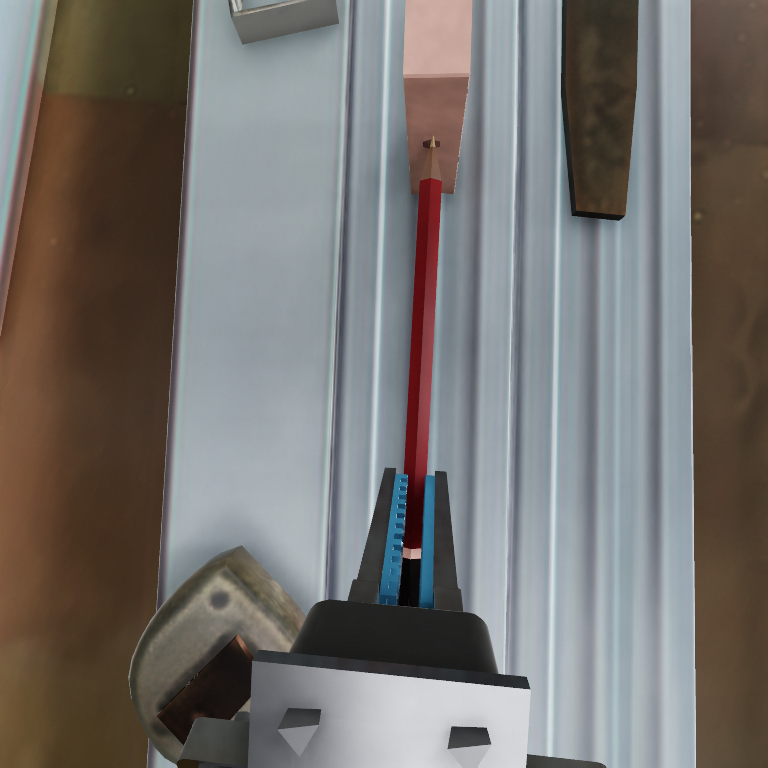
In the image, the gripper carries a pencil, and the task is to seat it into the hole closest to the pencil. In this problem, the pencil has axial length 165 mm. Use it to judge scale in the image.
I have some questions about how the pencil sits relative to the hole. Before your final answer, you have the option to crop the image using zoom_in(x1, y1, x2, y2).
zoom_in(350, 60, 500, 210)
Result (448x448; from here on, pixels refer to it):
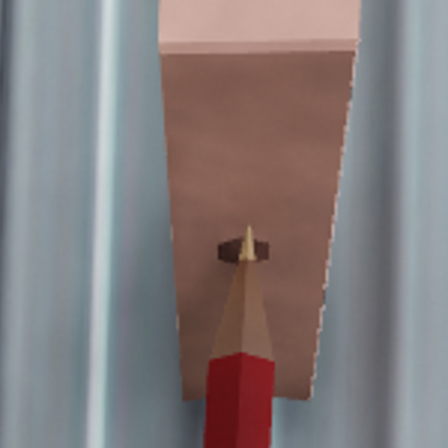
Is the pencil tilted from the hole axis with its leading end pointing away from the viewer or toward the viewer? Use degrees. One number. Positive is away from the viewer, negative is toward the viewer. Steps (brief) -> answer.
Leading end at (248, 227)
20 mm back along its center line: (239, 405)
If it were straight, that would be at (242, 406)
The difference has a component of 0.9 px toward the viewer
At about 3.87 px/mm, that's 0.9 / 3.87 = 0.2 mm
Its tail end leans asin(0.2 / 20) = 1° that way, so its leading end points away from the viewer
=> 1
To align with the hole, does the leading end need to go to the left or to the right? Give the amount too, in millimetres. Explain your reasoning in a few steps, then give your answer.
Leading end at (248, 227), hole at (243, 251)
Gap along the axis ≈ 1.2 mm
Pushed straight in, it lands at (249, 216)
Its miss has a component of 4.8 px to the right
Scale that way ≈ 8.96 px/mm
Offset = 4.8 / 8.96 = 0.5 mm
=> Left, 0.5 mm
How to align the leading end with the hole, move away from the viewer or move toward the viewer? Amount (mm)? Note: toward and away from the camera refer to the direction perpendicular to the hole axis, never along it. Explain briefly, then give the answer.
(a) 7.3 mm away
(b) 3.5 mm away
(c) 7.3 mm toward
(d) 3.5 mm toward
Leading end at (248, 227), hole at (243, 251)
Gap along the axis ≈ 1.2 mm
Pushed straight in, it lands at (249, 216)
Its miss has a component of 35.1 px toward the viewer
Scale that way ≈ 4.78 px/mm
Offset = 35.1 / 4.78 = 7.3 mm
=> a
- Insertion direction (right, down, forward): [0.04, -1.00, 0.04]
